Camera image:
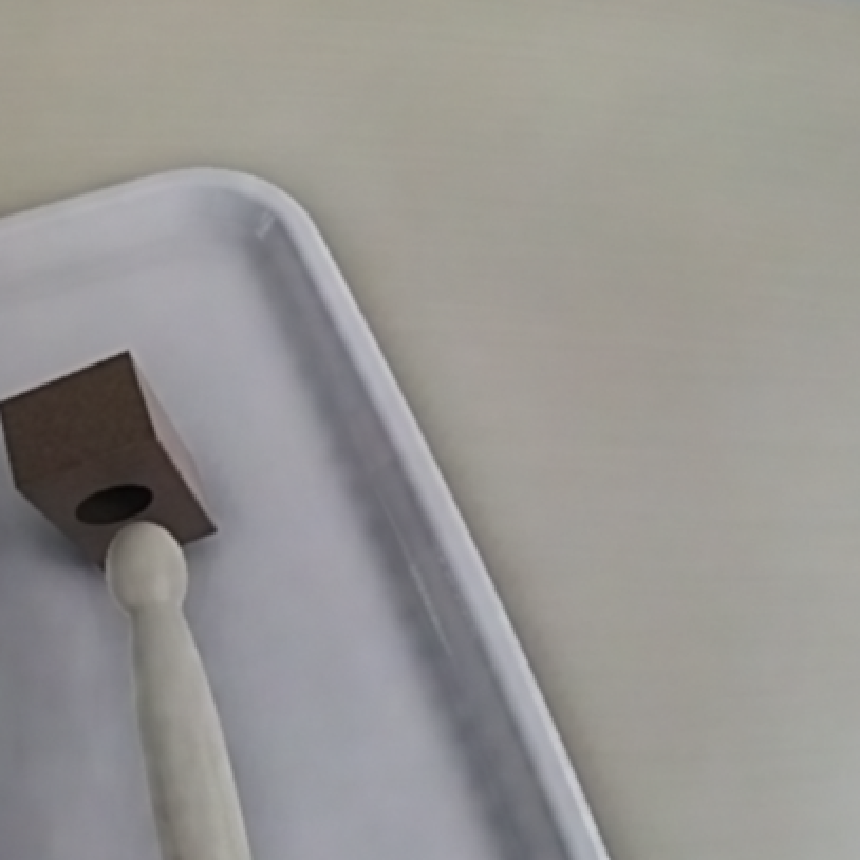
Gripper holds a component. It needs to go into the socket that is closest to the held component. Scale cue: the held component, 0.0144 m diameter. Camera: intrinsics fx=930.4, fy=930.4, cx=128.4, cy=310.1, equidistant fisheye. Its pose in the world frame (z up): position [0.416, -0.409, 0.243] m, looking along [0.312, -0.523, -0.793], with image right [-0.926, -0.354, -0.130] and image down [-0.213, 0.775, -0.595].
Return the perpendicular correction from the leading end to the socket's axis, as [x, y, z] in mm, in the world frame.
[2.5, 1.8, -3.0]

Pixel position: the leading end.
[136, 524]

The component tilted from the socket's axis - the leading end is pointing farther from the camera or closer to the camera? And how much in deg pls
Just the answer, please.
Farther, 1°

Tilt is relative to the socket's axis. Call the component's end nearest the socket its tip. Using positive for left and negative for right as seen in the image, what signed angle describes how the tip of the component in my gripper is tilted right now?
-5°

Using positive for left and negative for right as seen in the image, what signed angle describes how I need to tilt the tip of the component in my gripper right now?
5°

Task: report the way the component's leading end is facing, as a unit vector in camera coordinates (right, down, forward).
[-0.17, -0.76, 0.62]

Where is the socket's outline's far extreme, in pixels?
[119, 521]

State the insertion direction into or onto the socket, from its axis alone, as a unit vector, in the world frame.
[0.58, -0.81, 0.00]

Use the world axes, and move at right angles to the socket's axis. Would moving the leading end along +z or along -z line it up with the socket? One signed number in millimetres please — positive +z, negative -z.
-3.0

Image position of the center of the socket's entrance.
[114, 505]

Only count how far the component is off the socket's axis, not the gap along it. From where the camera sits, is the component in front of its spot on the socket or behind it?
in front

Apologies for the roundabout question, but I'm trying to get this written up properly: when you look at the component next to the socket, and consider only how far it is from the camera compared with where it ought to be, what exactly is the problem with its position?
It's too close to the camera

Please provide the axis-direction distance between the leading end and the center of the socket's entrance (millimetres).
6.6 mm

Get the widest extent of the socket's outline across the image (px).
81 px

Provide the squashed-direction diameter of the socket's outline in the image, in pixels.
35 px

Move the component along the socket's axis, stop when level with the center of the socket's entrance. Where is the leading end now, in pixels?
[127, 494]

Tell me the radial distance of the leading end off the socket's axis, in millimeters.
4.3 mm
